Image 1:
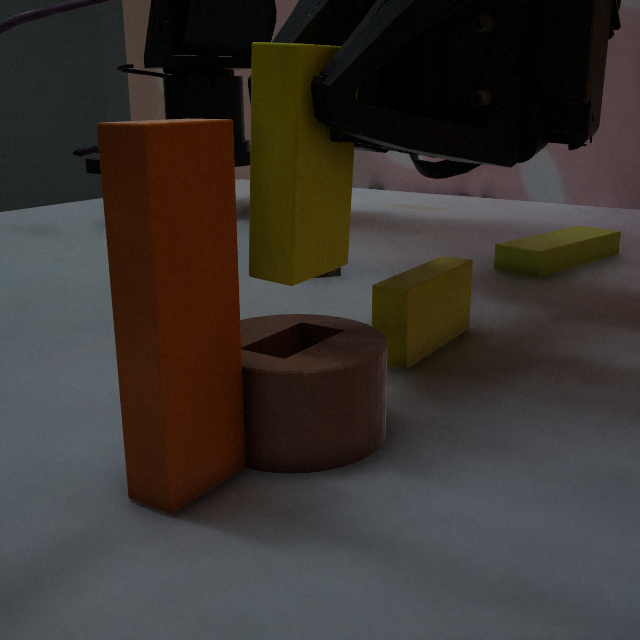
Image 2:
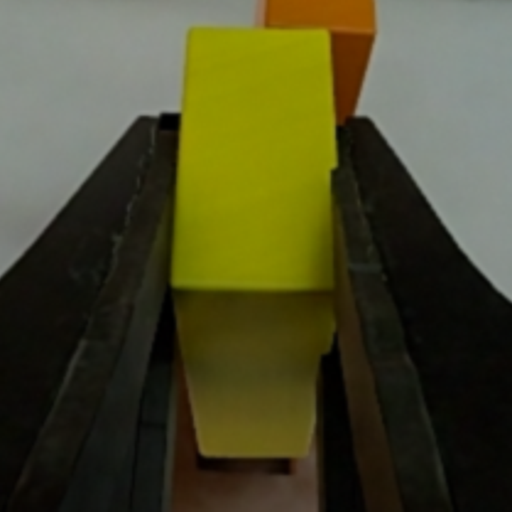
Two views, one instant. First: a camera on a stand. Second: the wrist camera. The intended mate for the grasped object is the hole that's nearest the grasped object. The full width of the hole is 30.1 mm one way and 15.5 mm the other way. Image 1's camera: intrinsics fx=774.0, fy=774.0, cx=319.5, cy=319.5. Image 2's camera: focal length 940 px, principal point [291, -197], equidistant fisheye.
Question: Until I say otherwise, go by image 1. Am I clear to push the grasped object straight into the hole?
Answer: Not yet. Tilt the grasped object's upper end 3° left and 3° away from the camera, pivoting on its leading end. Move the grasped object 2.0 mm left and 1.8 mm toward the camera. Then slide it straight in.

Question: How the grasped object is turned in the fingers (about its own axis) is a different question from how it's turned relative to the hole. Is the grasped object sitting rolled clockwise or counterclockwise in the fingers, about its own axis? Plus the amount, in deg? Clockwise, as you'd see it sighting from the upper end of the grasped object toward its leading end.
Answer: 1° counterclockwise

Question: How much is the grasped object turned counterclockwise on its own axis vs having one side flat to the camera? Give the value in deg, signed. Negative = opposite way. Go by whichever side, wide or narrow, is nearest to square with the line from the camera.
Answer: -33
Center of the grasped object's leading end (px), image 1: [300, 270]
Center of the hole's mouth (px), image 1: [293, 339]
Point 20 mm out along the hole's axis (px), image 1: [292, 270]
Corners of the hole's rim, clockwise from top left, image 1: [238, 348], [301, 322], [345, 330], [284, 358]
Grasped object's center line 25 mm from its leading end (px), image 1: [303, 180]
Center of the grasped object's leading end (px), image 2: [254, 363]
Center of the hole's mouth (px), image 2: [250, 386]
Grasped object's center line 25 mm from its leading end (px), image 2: [255, 295]
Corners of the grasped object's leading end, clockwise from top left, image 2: [206, 274], [302, 275], [307, 458], [199, 457]
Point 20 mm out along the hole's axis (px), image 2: [259, 346]
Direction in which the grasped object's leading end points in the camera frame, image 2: [-0.04, 0.81, 0.59]
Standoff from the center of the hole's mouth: 19.4 mm
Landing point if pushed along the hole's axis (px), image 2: [245, 400]
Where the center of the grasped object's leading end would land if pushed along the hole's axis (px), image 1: [300, 337]
